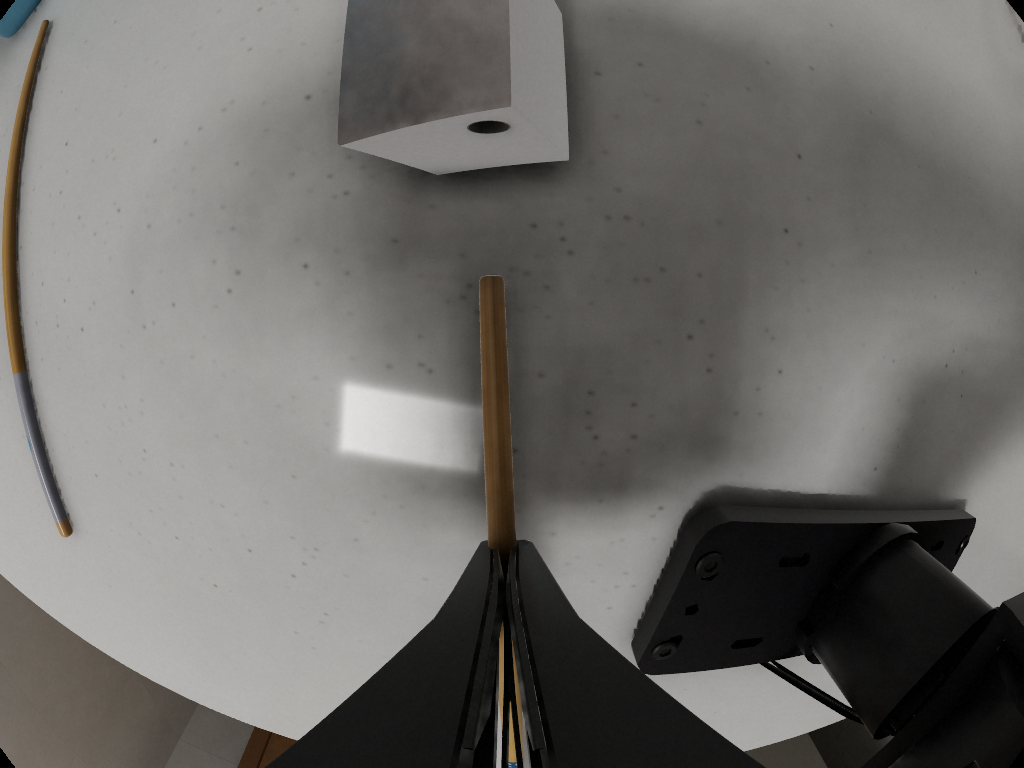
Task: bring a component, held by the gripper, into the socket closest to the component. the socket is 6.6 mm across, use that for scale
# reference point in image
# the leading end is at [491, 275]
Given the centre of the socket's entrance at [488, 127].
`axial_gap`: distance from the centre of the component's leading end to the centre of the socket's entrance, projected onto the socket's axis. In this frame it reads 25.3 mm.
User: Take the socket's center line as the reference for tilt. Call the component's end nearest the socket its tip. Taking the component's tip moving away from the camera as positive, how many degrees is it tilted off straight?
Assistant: -2°
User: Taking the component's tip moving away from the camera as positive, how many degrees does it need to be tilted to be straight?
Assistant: 2°
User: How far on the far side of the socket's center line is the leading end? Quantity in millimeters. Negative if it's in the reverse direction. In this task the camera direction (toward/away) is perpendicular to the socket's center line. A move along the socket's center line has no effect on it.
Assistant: 2
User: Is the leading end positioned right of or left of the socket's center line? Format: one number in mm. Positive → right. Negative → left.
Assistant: 0
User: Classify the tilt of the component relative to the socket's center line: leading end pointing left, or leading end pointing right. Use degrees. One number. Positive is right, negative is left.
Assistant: 0
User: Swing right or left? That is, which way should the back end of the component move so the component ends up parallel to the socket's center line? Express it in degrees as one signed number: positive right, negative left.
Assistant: 0
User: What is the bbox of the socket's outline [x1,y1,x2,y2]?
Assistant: [468, 121, 508, 133]
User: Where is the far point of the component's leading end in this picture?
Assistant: [491, 274]
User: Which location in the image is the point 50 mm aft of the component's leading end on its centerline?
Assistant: [501, 526]
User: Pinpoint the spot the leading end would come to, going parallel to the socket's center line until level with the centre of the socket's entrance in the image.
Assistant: [488, 131]
